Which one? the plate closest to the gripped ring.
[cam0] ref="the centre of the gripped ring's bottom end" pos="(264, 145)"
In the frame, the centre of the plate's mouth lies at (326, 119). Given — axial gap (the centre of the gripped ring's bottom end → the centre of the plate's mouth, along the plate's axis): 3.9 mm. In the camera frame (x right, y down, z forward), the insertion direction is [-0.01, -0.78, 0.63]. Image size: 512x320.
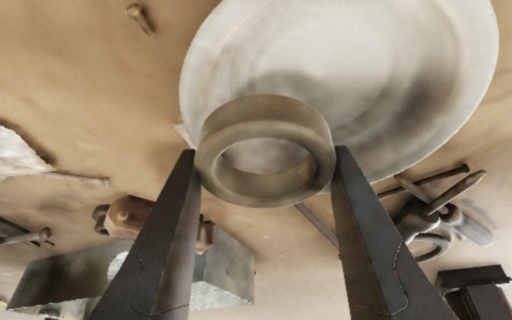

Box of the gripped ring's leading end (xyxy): [198, 92, 329, 182]
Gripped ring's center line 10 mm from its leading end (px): (264, 166)
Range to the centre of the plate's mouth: 10.5 cm
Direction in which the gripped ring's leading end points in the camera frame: [0.00, -0.77, 0.63]
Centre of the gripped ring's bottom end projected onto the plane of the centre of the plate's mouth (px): (263, 137)

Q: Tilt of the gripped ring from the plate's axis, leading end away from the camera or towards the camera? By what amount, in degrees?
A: Away, 0.6°

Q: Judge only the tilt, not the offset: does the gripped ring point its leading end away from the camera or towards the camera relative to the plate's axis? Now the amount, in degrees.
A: Away, 0.6°

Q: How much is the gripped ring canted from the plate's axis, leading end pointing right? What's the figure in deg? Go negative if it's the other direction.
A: +0.6

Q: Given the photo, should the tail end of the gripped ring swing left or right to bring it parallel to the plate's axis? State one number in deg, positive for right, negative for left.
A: +0.6

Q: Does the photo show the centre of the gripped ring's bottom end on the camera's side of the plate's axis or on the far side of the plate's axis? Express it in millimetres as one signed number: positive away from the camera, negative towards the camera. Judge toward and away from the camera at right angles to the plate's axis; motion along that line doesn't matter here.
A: +5.0

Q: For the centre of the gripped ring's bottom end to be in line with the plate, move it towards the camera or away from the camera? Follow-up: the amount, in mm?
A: Towards, 5.0 mm
